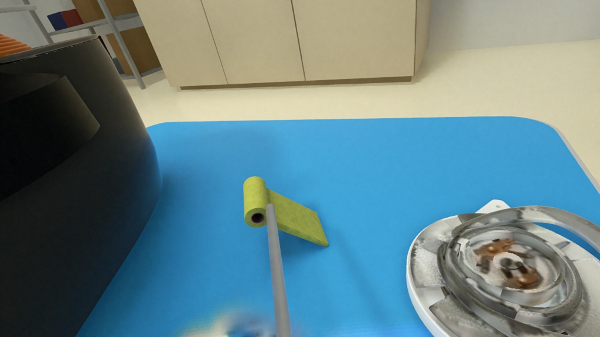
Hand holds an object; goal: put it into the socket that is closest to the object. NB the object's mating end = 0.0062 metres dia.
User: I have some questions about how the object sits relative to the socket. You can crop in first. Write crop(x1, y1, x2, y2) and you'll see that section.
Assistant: crop(210, 160, 310, 260)
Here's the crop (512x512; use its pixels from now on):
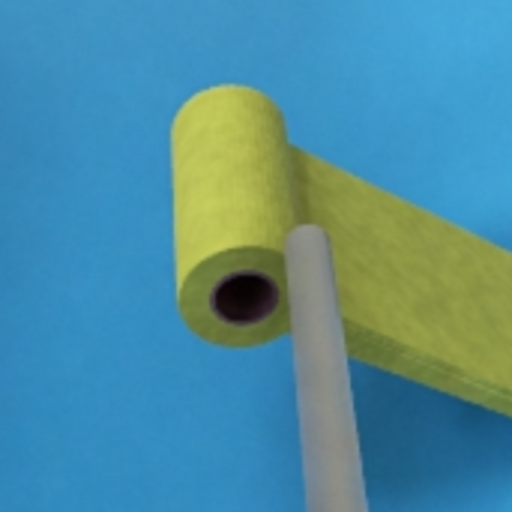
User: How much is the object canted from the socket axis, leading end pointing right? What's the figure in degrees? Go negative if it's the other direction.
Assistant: 1
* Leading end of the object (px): (307, 242)
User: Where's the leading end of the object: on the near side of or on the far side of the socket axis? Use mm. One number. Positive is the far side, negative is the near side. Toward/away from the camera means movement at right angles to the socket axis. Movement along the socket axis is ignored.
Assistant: -8.9
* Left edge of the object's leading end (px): (283, 245)
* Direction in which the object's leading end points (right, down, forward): [-0.16, -0.42, 0.89]
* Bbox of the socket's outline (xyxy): [214, 274, 274, 321]
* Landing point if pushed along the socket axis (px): (306, 235)
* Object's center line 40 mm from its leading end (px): (331, 446)
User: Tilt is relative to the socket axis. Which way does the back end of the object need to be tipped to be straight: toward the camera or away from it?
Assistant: The back end needs to be tipped away from the camera.
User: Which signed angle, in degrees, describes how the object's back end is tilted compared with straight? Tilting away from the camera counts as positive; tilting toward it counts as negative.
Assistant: -6°
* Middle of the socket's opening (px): (244, 298)
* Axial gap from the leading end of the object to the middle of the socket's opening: 1.4 mm
